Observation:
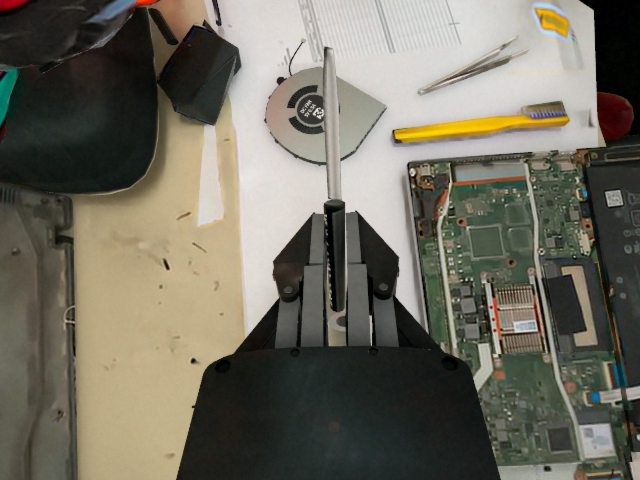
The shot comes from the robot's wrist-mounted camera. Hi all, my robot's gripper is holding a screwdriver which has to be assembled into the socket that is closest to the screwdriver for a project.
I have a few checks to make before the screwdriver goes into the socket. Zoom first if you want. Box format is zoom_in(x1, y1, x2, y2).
zoom_in(280, 220, 410, 350)
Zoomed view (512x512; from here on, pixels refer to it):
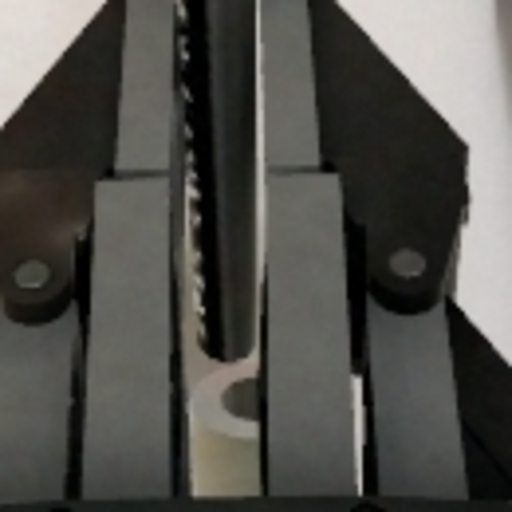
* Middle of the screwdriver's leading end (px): (226, 337)
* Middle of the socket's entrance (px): (254, 399)
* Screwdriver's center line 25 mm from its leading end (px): (221, 212)
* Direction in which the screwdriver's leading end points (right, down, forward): [0.05, 0.82, 0.58]
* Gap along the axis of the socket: 13.2 mm
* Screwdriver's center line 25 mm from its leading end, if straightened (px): (220, 192)
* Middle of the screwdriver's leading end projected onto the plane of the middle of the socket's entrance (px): (229, 409)
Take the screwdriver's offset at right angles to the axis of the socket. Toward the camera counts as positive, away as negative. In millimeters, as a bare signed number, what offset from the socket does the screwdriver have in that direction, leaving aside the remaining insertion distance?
2.6
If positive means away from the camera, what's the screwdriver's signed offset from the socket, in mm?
-2.6 mm
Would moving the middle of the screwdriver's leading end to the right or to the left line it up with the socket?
Right
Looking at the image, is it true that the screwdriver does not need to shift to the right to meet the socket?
No
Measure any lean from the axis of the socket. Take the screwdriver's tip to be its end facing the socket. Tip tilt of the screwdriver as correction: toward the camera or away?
As correction, the tip should be tilted 12.1° toward the camera.
